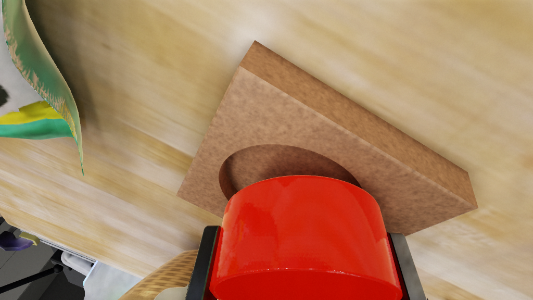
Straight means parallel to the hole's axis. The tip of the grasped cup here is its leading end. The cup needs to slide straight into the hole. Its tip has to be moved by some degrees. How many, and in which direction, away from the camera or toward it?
3 degrees, away from the camera.

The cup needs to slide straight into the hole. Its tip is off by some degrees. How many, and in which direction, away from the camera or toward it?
3 degrees, toward the camera.

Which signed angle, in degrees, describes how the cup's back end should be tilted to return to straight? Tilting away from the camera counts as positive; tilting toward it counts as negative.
-3°

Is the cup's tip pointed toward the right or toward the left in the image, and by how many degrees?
Toward the left, 12°

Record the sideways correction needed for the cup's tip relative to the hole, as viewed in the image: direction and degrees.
Right, 12°

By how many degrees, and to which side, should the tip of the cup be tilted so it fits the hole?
12° to the right

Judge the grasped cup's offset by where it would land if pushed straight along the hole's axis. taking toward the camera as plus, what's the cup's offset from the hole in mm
+1.6 mm

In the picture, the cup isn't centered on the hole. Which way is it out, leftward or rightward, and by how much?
Rightward, 7.7 mm
